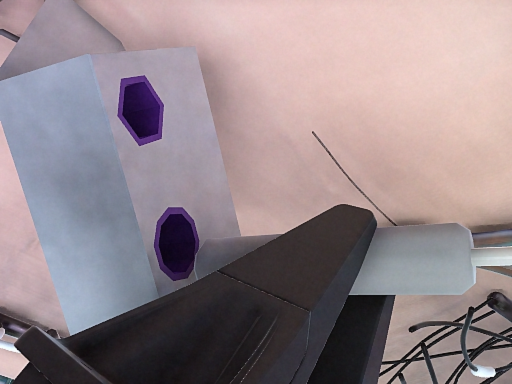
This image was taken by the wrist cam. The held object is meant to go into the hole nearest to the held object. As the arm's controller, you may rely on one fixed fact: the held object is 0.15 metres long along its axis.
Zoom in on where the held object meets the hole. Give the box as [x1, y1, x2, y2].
[150, 74, 460, 384]
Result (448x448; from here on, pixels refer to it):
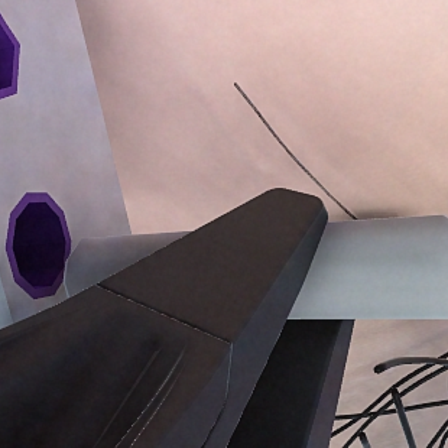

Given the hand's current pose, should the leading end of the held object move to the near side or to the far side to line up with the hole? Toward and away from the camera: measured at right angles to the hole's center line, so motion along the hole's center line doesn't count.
Near side

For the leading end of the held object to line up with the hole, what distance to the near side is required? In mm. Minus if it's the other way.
+5.4

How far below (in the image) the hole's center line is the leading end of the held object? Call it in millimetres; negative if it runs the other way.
+7.2

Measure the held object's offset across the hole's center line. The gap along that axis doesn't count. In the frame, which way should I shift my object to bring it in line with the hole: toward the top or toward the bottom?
top

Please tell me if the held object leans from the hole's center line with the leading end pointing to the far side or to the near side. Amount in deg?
Far side, 1.2 degrees
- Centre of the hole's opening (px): [40, 244]
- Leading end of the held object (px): [81, 277]
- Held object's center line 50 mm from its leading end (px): [320, 269]
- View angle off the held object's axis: 55.4 degrees
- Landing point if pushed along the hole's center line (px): [57, 279]
